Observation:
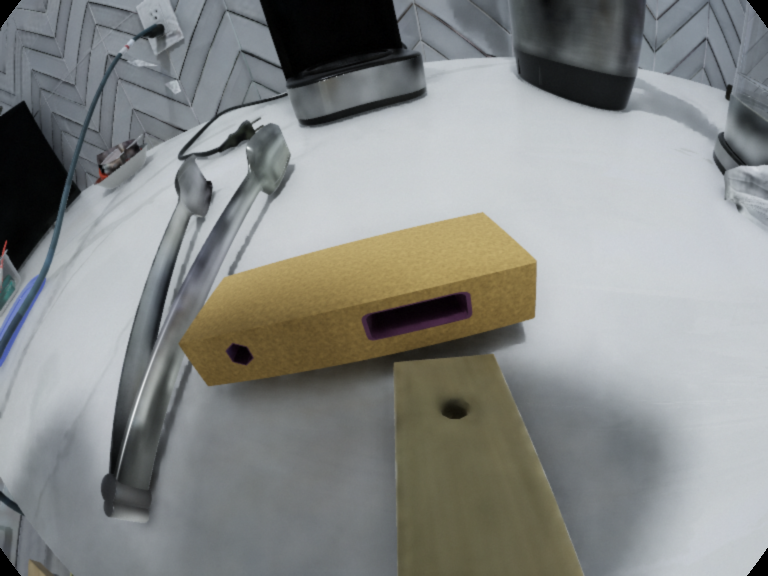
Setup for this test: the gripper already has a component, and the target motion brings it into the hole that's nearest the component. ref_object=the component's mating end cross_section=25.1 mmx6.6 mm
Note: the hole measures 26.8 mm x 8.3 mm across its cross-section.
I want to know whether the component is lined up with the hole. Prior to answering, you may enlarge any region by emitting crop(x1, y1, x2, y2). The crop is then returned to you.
crop(220, 176, 620, 576)
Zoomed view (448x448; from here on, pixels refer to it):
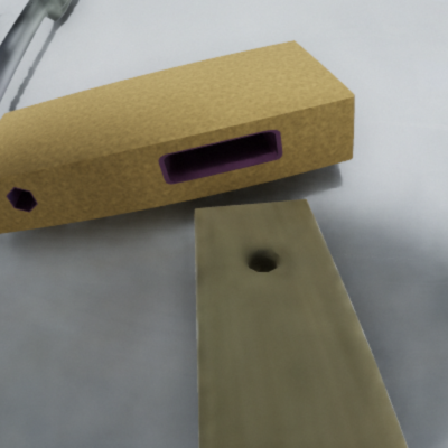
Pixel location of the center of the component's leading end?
(251, 213)
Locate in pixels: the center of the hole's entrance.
(222, 157)
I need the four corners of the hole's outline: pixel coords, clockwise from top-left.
(162, 156), (275, 129), (278, 158), (171, 183)
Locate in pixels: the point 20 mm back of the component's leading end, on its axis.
(266, 271)
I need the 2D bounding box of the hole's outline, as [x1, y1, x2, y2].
[162, 129, 278, 183]
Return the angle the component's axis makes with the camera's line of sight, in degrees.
32
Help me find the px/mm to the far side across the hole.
3.4
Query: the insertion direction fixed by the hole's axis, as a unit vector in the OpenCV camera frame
[-0.06, -0.50, 0.87]
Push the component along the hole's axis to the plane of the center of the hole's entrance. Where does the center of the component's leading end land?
(241, 178)
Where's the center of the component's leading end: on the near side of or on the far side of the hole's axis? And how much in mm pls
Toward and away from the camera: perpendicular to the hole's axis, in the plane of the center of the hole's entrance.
7.9 mm to the far side
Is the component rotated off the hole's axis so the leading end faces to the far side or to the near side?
far side
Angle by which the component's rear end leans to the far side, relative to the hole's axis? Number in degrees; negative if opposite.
-14
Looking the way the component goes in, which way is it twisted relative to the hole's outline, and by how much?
Clockwise, 9°
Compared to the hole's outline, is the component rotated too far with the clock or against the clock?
with
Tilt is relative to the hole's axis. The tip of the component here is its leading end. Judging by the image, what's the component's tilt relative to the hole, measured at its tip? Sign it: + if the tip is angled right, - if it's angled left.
2°
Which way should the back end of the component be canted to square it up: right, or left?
It should be canted right.
